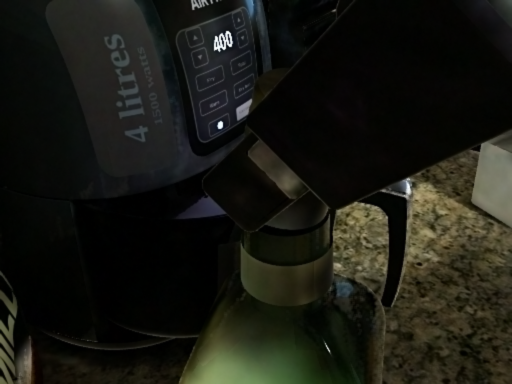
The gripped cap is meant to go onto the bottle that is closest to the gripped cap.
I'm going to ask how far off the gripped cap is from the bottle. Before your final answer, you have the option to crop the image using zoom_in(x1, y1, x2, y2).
zoom_in(190, 120, 380, 310)
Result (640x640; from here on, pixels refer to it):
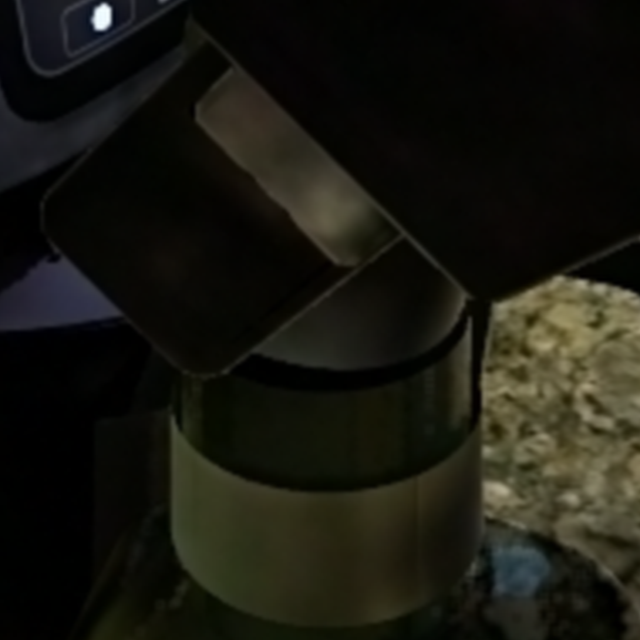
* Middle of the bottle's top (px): (324, 306)
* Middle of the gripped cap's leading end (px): (304, 258)
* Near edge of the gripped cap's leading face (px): (301, 365)
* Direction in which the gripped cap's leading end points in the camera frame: [-0.19, 0.78, 0.60]
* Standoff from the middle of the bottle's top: 5.4 mm
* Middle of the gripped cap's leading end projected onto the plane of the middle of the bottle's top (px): (304, 306)
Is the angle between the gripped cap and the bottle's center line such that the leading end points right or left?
Left
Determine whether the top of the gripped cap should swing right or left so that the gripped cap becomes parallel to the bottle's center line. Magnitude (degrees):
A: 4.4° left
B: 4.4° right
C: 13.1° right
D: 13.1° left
D
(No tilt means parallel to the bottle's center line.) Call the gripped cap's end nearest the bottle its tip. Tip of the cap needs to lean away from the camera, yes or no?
No
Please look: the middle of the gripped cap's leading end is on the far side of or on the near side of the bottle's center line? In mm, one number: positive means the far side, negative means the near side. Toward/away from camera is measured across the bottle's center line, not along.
+0.1
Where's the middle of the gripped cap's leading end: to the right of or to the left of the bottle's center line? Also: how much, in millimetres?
1.9 mm left
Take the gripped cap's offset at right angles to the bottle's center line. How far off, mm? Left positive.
1.9 mm
